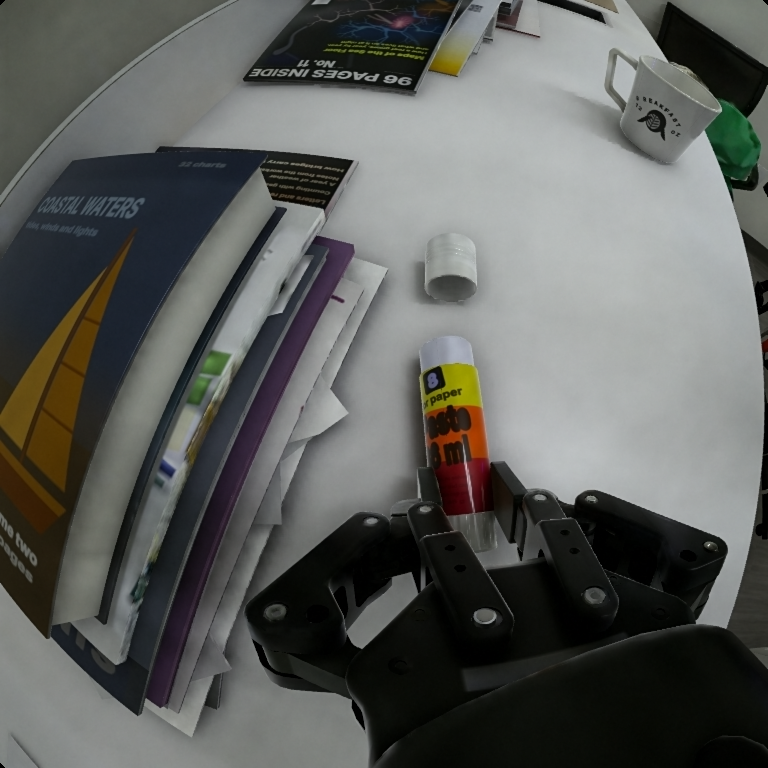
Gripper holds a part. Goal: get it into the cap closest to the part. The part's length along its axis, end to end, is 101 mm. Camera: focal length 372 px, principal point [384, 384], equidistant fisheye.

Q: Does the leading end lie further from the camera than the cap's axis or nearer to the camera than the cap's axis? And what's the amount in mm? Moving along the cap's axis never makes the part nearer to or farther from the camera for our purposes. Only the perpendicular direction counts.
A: Further, 0.3 mm
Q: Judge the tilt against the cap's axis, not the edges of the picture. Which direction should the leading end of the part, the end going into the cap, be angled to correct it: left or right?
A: right
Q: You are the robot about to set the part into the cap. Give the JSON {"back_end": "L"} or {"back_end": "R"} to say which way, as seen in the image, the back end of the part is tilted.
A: {"back_end": "R"}
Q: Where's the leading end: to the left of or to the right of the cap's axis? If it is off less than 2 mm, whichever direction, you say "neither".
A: Left
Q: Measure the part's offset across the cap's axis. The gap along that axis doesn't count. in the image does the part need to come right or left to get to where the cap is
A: right
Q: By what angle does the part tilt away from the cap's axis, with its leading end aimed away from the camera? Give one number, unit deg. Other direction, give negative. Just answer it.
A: +1
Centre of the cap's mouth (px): [450, 288]
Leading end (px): [444, 345]
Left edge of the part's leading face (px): [421, 348]
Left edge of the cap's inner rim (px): [426, 288]
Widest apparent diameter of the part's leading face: 47 px
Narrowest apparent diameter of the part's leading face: 20 px
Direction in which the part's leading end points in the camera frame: [-0.06, -0.94, 0.33]
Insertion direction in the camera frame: [0.08, -0.95, 0.29]
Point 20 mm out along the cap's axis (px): [450, 321]
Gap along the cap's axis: 34.0 mm
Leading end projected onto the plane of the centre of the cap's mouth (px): [445, 289]
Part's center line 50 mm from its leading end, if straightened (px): [441, 442]
